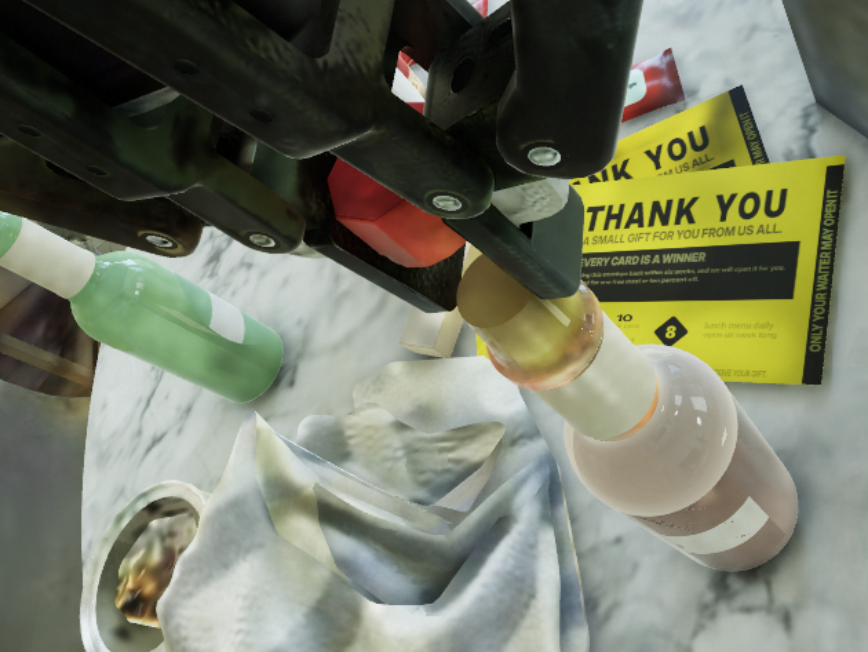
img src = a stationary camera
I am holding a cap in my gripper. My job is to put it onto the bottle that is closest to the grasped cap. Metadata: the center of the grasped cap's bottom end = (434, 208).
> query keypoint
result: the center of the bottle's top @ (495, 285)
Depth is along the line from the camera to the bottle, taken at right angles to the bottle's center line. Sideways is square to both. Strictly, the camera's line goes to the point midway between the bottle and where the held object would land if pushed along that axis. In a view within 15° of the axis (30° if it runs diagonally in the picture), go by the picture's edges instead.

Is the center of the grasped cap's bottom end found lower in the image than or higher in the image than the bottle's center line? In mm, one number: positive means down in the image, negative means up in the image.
-2.4
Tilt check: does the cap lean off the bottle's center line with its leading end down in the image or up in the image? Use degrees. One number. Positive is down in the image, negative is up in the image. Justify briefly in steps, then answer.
Leading end at (434, 208)
10 mm back along its center line: (400, 175)
If it were straight, that would be at (400, 175)
The difference has a component of 0.5 px down in the image
At about 6.07 px/mm, that's 0.5 / 6.07 = 0.1 mm
Its rear end leans asin(0.1 / 10) = 1° that way, so its leading end points up in the image
Answer: -1
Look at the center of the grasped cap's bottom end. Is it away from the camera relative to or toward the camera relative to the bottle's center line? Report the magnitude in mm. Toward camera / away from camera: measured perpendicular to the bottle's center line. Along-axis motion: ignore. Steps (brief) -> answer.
Leading end at (434, 208), bottle at (495, 285)
Gap along the axis ≈ 20.6 mm
Pushed straight on, it lands at (493, 265)
Its miss has a component of 14.8 px away from the camera
Scale that way ≈ 3.72 px/mm
Offset = 14.8 / 3.72 = 4.0 mm
Answer: away, 4.0 mm
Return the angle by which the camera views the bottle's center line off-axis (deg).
43°
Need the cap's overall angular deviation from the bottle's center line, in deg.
1°
